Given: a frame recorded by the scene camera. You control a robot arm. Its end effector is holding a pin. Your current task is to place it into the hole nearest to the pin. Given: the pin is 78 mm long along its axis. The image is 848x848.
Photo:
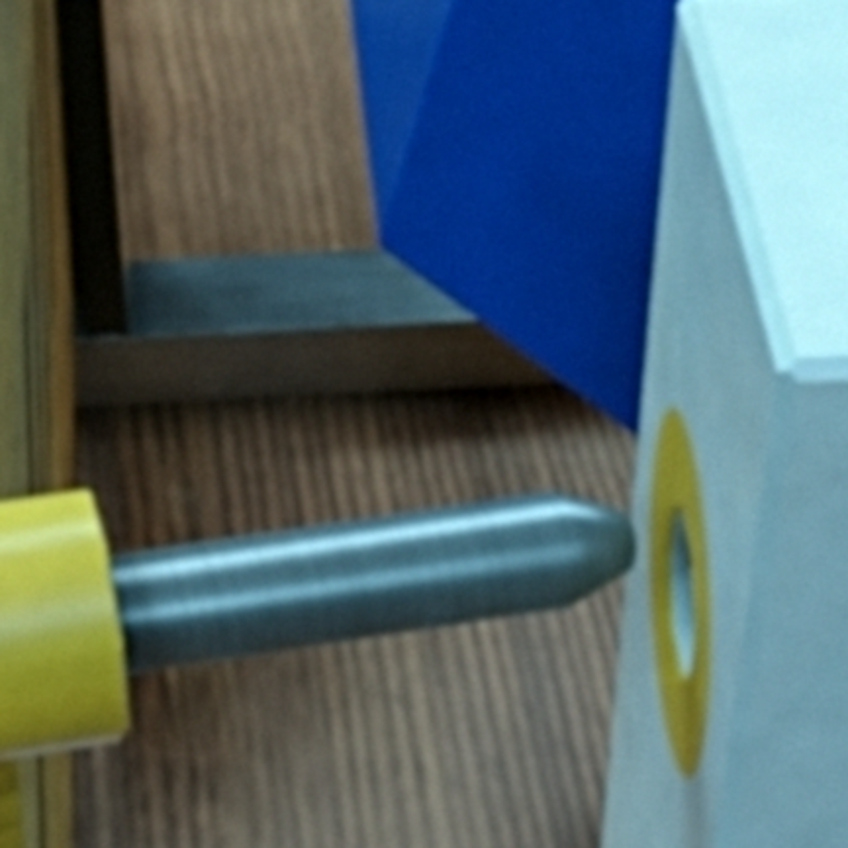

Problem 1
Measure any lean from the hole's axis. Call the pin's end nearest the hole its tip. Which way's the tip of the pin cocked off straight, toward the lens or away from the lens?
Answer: Away
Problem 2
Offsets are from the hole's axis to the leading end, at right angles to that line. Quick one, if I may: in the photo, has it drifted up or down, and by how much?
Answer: Up, 3.8 mm
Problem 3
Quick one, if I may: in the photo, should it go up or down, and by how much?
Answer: Down, 3.8 mm
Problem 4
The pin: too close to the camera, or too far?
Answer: Too close
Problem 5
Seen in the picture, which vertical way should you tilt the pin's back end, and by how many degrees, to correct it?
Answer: Up, 5.3°
